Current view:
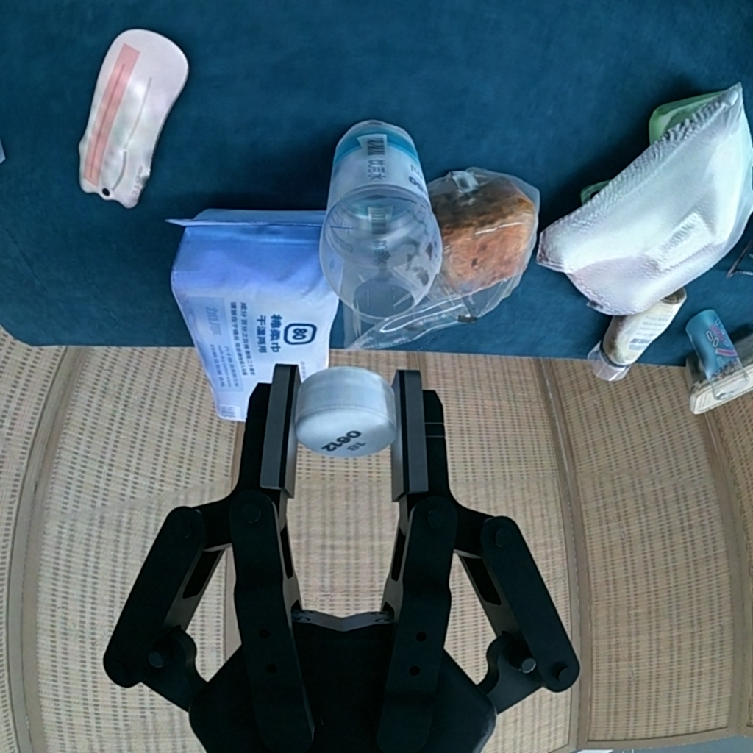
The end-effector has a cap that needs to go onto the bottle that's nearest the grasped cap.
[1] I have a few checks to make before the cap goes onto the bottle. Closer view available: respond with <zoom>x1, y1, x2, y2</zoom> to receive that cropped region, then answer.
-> <zoom>210, 240, 470, 500</zoom>
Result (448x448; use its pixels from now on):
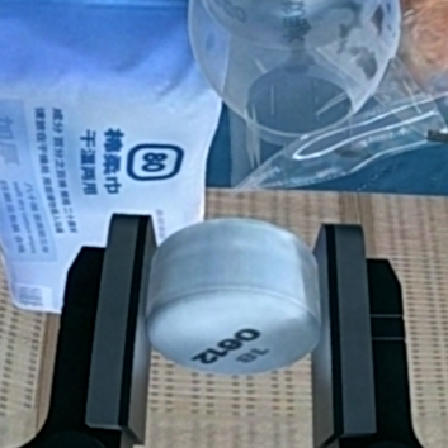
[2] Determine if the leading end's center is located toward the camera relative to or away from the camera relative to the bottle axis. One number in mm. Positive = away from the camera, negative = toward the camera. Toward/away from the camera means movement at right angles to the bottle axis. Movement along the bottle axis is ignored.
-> -10.2
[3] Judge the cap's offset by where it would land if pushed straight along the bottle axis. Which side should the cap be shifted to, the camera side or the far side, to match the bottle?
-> The far side, 10.2 mm.
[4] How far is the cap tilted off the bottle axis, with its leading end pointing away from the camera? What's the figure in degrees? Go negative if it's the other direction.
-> 6.6
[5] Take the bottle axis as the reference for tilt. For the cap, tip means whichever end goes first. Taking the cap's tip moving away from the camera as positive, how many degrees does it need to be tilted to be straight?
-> -6.6°
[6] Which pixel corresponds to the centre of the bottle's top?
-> (301, 154)
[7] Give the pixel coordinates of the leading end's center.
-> (234, 265)
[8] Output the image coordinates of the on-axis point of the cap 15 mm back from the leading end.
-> (232, 336)
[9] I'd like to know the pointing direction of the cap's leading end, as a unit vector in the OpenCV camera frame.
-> [-0.03, -0.80, 0.60]
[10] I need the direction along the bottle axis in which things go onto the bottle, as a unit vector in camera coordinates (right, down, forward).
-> [-0.03, -0.86, 0.51]
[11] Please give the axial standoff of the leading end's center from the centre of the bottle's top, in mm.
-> 33.5 mm
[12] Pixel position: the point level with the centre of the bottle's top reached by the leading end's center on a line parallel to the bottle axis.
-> (237, 126)
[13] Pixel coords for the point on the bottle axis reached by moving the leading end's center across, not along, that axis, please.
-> (307, 287)
